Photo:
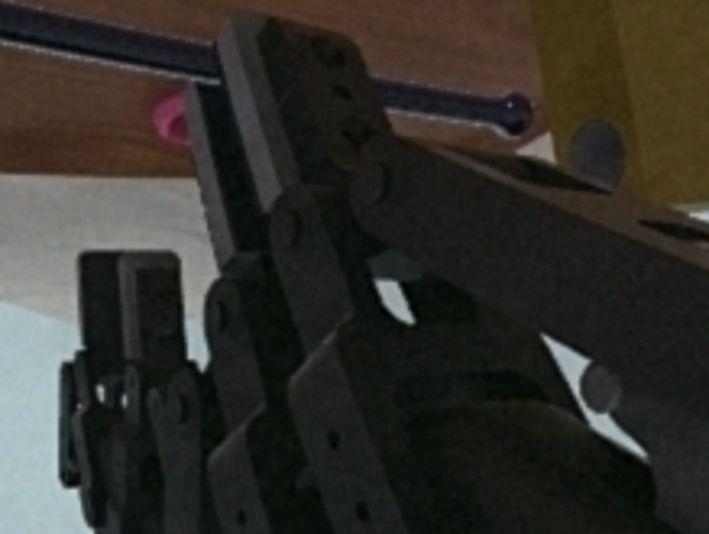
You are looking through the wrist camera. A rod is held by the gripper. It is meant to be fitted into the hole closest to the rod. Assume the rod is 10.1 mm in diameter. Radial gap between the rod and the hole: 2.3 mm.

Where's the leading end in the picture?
(525, 116)
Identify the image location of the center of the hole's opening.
(596, 158)
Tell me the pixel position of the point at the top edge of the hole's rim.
(596, 123)
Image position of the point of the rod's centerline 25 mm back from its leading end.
(437, 102)
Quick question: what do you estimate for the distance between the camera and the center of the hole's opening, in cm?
20.7 cm
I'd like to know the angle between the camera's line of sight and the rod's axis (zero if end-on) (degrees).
43.5
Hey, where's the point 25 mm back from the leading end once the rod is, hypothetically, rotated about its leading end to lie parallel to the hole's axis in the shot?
(435, 113)
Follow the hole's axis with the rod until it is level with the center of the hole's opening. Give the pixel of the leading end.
(560, 117)
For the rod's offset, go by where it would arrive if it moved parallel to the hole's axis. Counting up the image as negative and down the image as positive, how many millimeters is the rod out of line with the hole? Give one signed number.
-8.6 mm
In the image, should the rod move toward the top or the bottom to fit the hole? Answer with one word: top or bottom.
bottom
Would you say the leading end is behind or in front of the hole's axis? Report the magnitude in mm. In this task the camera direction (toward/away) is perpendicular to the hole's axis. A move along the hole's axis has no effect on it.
10.2 mm behind
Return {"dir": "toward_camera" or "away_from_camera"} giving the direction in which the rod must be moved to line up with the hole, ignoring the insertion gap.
{"dir": "toward_camera"}
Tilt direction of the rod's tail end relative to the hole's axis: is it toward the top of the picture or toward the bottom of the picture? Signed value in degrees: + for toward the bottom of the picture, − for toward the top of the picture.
-4.6
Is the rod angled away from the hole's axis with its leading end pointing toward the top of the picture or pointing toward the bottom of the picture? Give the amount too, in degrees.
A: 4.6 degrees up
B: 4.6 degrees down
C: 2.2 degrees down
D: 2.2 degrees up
B
